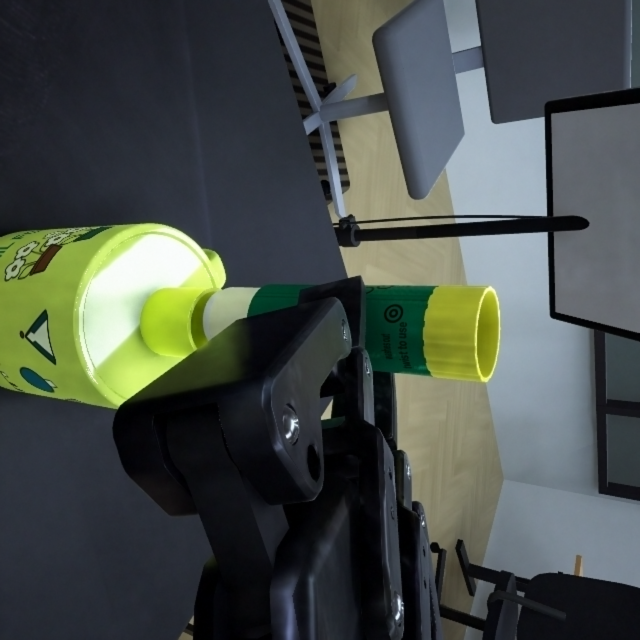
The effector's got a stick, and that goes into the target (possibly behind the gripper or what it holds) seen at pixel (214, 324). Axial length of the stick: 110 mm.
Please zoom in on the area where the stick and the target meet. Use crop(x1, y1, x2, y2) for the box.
crop(110, 140, 420, 450)
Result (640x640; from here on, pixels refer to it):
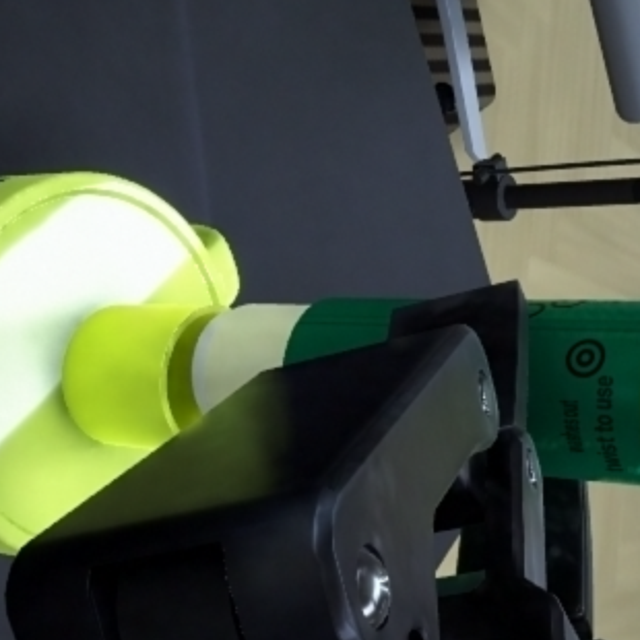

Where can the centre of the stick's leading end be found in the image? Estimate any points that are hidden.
(232, 370)

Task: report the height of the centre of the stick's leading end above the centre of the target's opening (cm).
0.3 cm

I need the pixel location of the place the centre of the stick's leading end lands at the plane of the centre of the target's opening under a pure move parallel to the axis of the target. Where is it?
(222, 370)

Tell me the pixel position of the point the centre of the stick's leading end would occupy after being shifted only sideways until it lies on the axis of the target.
(226, 381)

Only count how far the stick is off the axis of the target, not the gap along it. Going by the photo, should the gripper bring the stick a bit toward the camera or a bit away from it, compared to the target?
A bit toward the camera, 2 mm.

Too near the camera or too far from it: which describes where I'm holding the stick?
Too far from it.

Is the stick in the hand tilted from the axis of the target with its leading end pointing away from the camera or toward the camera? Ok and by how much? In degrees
0°

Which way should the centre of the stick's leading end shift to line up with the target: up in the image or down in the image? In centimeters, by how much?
Down, 0.2 cm

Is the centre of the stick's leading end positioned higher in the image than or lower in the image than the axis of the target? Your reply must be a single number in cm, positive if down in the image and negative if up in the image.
-0.2
